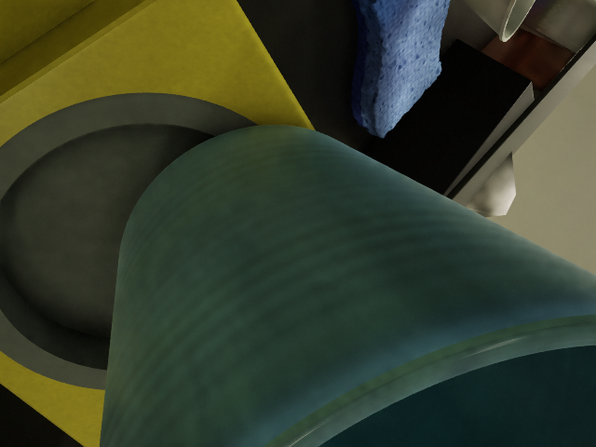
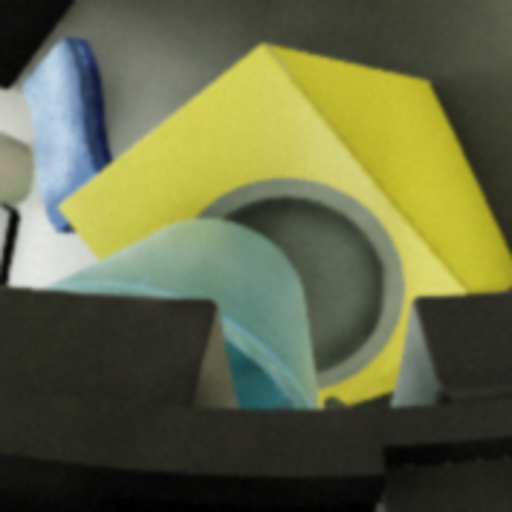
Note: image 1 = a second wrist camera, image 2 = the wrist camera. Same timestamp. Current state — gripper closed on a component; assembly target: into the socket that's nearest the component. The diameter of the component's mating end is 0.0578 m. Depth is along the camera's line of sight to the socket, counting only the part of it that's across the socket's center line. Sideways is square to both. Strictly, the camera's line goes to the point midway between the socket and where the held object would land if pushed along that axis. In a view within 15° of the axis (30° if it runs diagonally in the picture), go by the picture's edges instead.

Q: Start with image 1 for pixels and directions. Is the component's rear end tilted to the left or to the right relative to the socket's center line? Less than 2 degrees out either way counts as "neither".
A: right

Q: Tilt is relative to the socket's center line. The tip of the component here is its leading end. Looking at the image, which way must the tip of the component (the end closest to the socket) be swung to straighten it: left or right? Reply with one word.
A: right

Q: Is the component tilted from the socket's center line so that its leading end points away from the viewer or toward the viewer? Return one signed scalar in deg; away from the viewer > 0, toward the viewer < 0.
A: 4.6

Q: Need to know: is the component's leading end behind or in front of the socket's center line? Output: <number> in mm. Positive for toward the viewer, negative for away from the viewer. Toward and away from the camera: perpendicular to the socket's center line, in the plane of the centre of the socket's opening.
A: -3

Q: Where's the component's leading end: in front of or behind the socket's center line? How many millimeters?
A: behind, 3 mm
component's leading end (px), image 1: (258, 253)
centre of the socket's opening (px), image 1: (147, 260)
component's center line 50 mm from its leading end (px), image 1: (353, 422)
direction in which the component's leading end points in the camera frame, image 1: [-0.31, -0.44, 0.84]
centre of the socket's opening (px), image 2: (286, 290)
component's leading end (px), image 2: (213, 302)
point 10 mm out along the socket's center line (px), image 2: (284, 301)
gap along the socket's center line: 3 mm
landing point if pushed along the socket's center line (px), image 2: (215, 299)
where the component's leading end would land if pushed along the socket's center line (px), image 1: (255, 244)
